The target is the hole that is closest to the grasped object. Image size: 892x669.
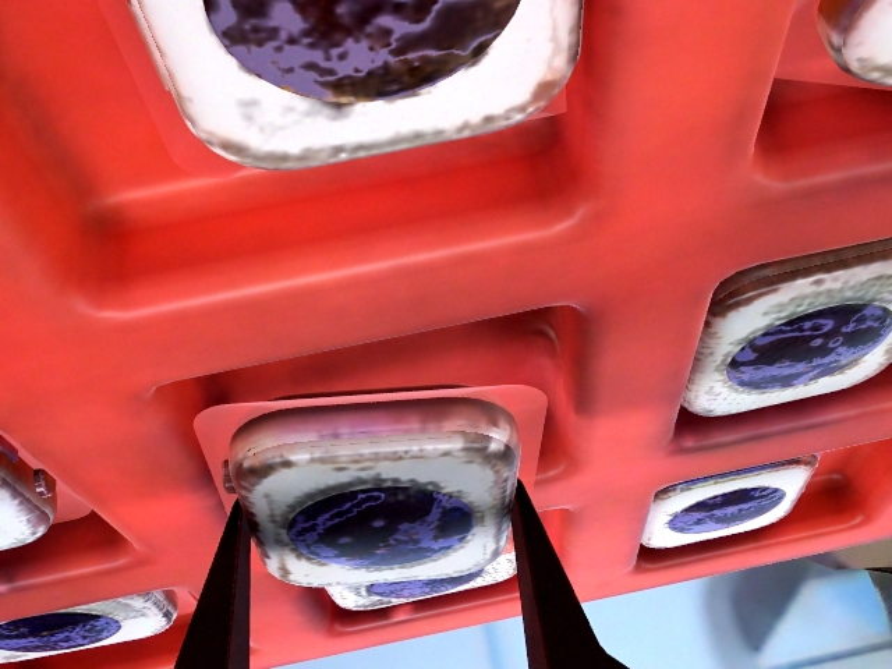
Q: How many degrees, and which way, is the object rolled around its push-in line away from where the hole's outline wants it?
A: 6° clockwise.
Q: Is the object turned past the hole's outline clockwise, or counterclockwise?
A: clockwise
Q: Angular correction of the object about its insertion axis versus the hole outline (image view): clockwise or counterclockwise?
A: counterclockwise
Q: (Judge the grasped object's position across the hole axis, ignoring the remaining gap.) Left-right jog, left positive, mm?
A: -3 mm
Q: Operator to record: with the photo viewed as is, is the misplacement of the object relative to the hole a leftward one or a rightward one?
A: Leftward
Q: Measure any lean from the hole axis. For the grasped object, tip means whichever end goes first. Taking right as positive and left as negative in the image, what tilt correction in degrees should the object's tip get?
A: -6°
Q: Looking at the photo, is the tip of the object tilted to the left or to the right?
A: To the right.
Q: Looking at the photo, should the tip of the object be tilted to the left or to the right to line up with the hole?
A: To the left.
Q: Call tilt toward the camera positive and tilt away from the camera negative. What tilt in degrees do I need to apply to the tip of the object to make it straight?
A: +6°
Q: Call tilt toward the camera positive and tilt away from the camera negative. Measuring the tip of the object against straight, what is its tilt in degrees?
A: -6°
